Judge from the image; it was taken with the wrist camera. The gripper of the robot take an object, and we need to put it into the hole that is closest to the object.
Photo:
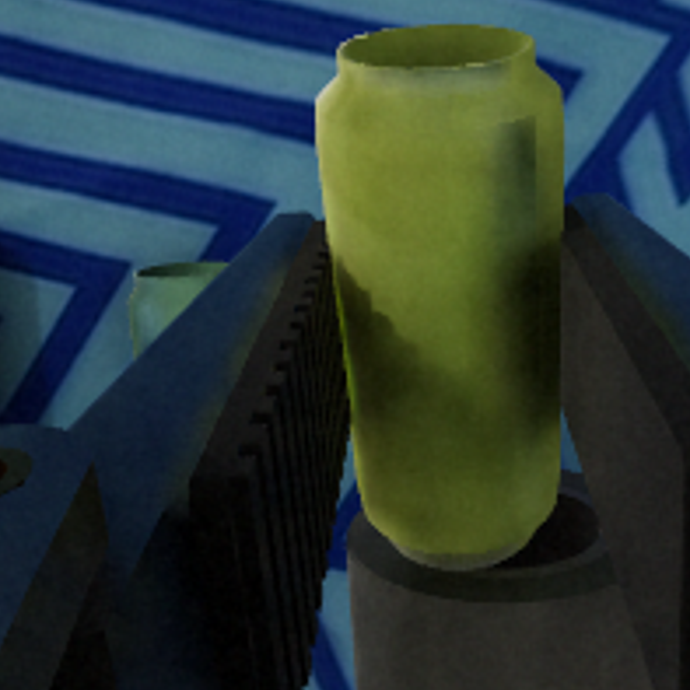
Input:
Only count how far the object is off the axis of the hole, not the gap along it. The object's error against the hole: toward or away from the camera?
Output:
Toward
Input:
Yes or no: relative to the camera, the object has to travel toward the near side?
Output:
No
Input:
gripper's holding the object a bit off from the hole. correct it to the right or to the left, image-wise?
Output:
to the right
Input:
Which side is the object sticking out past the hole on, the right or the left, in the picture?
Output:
left
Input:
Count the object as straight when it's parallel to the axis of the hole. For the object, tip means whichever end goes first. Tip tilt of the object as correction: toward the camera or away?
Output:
As correction, the tip should be tilted 15° toward the camera.
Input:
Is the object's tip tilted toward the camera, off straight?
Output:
No.
